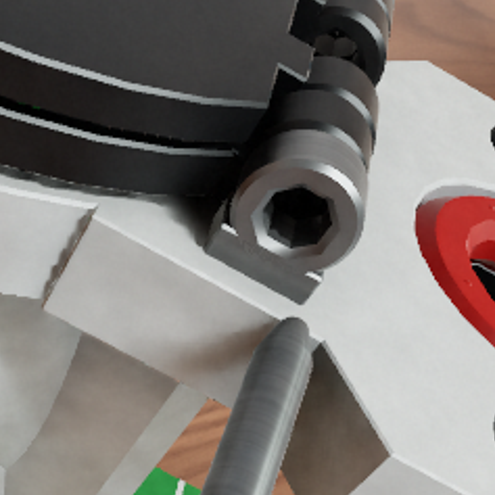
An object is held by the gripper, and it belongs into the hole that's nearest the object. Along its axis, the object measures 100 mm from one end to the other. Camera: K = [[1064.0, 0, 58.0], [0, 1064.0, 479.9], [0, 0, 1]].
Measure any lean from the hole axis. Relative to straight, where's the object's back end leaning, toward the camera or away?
It's leaning away from the camera.
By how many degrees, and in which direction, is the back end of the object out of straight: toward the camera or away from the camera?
4°, away from the camera
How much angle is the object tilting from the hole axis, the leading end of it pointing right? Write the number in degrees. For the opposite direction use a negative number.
5
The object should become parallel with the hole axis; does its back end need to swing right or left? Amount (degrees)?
5° right
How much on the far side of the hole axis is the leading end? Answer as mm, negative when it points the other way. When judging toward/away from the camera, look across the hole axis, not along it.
9.8
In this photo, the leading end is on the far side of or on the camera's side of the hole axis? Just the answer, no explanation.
far side
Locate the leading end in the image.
(295, 322)
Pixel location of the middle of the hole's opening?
(329, 63)
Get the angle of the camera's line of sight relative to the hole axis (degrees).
25
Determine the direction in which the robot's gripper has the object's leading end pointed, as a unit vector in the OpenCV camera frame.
[0.35, -0.73, 0.58]
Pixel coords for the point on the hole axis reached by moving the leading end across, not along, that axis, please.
(290, 238)
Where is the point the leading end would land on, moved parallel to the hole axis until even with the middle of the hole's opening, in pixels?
(332, 140)
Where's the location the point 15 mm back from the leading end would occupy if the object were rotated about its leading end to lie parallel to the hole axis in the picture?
(276, 419)
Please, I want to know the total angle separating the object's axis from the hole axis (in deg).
7
